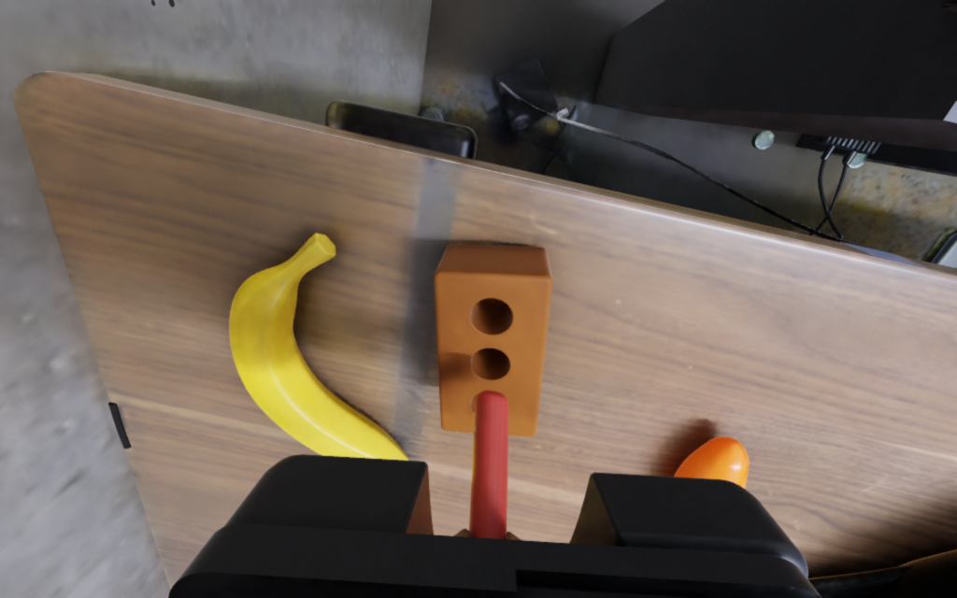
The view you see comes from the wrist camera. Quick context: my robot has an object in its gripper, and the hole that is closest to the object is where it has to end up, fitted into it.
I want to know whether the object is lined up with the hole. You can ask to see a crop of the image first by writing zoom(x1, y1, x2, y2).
zoom(350, 318, 630, 598)
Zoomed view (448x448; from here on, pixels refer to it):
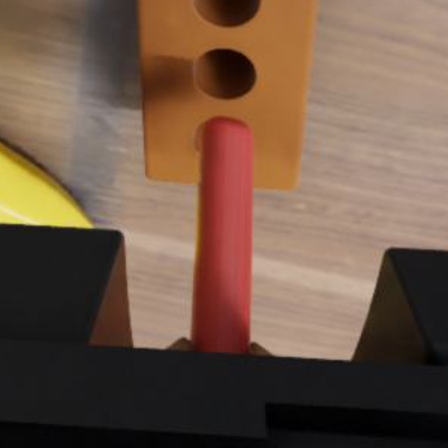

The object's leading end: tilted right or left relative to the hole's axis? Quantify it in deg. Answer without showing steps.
right, 2°

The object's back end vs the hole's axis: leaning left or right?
left

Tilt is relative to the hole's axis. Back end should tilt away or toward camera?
toward

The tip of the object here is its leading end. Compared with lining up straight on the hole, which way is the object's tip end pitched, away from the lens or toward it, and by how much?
Toward the lens, 20°
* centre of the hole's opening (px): (223, 74)
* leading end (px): (227, 121)
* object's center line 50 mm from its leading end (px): (204, 313)
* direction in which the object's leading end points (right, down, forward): [0.13, -0.72, 0.68]
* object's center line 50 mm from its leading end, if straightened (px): (214, 277)
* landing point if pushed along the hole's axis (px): (230, 75)
